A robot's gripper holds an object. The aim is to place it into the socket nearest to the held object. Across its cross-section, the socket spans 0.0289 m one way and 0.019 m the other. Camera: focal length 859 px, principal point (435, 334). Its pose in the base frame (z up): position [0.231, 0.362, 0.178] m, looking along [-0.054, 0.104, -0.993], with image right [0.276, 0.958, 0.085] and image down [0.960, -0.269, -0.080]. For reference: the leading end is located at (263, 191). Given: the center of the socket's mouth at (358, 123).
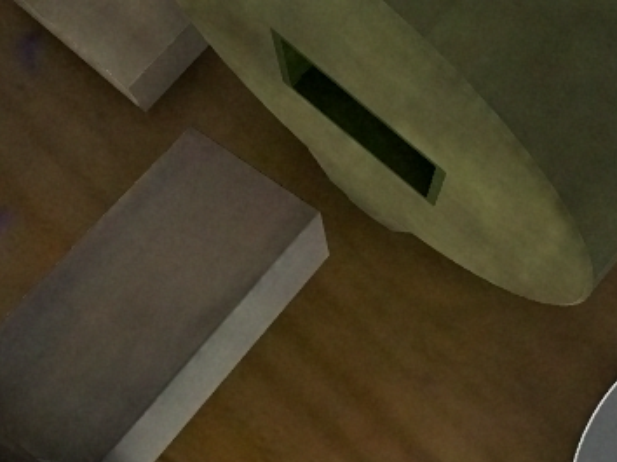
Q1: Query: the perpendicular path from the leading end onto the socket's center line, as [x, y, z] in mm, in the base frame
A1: [3.4, 2.4, -0.4]
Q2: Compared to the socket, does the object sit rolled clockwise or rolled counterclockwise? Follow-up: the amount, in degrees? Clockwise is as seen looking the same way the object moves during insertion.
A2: 12° counterclockwise
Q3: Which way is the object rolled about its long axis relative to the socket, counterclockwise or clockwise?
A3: counterclockwise
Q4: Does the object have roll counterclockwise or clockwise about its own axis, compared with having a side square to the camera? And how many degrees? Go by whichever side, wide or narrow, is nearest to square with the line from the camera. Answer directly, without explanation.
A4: 26° counterclockwise
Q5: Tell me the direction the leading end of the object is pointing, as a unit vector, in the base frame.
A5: [-0.58, 0.79, -0.19]
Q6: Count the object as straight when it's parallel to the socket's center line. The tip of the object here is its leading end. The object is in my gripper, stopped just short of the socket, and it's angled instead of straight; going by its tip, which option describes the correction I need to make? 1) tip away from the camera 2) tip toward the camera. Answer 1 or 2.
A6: 2
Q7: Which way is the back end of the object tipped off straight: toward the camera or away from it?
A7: The back end is tipped toward the camera.
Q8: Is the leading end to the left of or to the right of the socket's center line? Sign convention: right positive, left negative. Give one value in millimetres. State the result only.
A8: -4.1
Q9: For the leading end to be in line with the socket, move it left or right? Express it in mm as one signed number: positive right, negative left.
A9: 4.1
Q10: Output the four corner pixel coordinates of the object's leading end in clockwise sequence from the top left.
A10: (190, 124), (321, 210), (330, 255), (212, 175)
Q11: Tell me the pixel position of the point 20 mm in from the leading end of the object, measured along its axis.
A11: (174, 289)
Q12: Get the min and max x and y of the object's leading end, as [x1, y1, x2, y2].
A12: [190, 124, 330, 255]
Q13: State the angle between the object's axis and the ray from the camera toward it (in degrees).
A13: 73
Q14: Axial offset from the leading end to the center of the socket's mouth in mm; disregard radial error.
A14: 17.6 mm
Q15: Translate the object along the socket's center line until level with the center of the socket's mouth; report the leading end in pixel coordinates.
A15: (337, 106)
